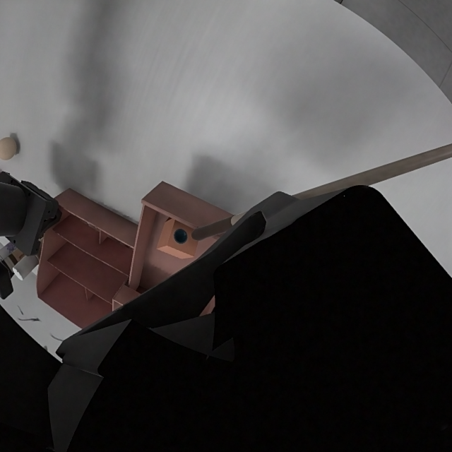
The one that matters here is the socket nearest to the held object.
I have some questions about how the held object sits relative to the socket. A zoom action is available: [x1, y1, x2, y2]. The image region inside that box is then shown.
[140, 200, 240, 300]
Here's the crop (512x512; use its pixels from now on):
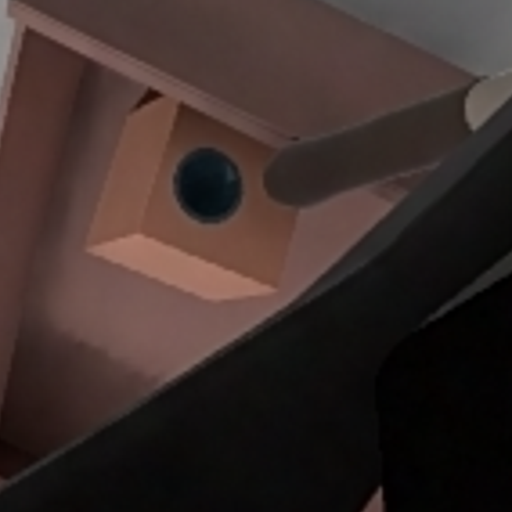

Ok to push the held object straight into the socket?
Not yet. Swing the held object's back end 5° farther from the camera, pivoting on its leading end. Shift the held object 3 mm up in the image and 3 mm farther from the camera. Then guide it straight in.
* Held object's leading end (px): [287, 180]
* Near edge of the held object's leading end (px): [262, 188]
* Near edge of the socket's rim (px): [180, 194]
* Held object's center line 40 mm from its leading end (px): [460, 122]
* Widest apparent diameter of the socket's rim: 65 px
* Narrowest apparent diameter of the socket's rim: 56 px
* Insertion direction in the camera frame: [-0.60, 0.18, 0.78]
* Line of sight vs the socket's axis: 27°
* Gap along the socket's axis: 27 mm
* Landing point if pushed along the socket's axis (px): [198, 207]
